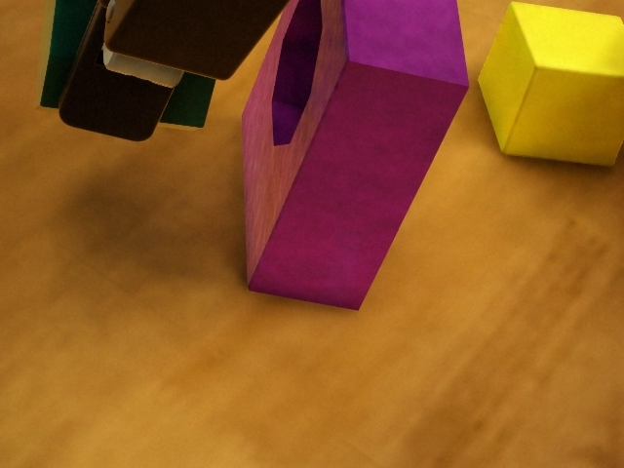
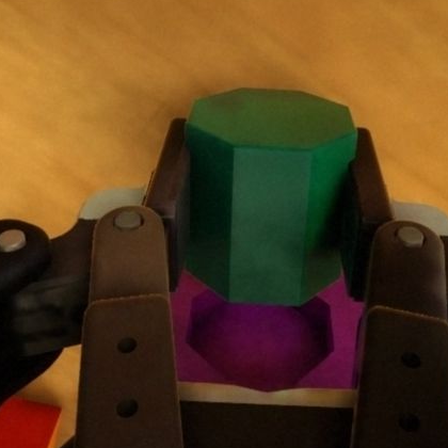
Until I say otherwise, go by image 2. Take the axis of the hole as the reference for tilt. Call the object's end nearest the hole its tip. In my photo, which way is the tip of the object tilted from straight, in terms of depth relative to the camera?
Toward the camera
